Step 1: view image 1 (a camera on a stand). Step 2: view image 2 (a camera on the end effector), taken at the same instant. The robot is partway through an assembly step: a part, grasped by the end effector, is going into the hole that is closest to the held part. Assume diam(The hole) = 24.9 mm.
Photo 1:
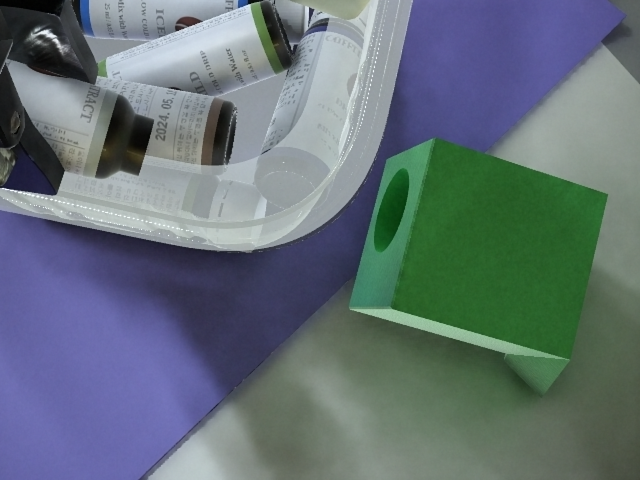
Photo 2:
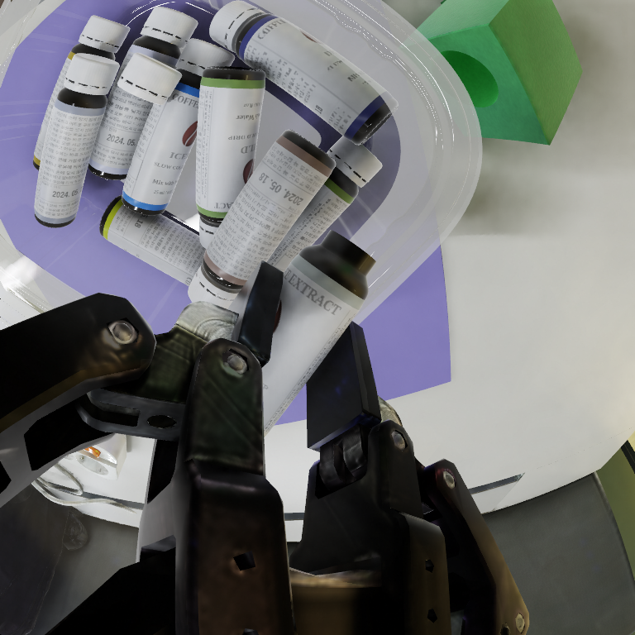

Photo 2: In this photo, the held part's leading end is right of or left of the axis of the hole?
right

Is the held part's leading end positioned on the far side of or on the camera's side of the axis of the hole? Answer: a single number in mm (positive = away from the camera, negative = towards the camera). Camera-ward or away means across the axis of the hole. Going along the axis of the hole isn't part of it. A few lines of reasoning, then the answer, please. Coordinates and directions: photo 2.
Photo 2: leading end at [353, 246], hole at [464, 80]
Photo 1: leading end at [146, 147], hole at [391, 210]
Let g be the gap along the axis, d the offset away from photo 2's camera, and s the offset to the right in photo 2
s ≈ 2.3 mm
In photo 2 it looks 53.8 mm out along the axis: 0.75 g + 0.66 d - 0.01 s = 53.8
In photo 1 it looks 3.2 mm across the axis (down is positive): 0.69 d + 0.72 s = 3.2
Solving: g = 69.8 mm, d = 2.2 mm
Answer: 2.2

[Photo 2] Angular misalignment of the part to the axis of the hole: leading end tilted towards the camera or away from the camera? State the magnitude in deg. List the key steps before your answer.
Leading end at [353, 246]
30 mm back along its center line: [294, 330]
If it were straight, that would be at [294, 330]
The difference has a component of 0.5 px away from the camera
At about 0.76 px/mm, that's 0.5 / 0.76 = 0.7 mm
Its tail end leans asin(0.7 / 30) = 1° that way, so its leading end points towards the camera
Answer: 1 degree towards

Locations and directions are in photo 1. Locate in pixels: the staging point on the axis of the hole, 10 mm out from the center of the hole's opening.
[358, 200]

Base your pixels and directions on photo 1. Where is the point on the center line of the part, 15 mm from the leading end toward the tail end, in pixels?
[90, 131]

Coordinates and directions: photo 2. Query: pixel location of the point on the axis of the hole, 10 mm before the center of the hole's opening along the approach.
[451, 96]

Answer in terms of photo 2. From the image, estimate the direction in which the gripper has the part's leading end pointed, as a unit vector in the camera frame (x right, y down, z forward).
[0.57, -0.80, -0.17]

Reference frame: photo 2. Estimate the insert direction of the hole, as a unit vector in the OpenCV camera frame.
[0.57, -0.81, -0.15]

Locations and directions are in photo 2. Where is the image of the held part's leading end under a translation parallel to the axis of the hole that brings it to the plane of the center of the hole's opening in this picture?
[467, 87]

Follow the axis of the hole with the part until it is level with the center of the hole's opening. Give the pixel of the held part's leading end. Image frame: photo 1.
[387, 221]
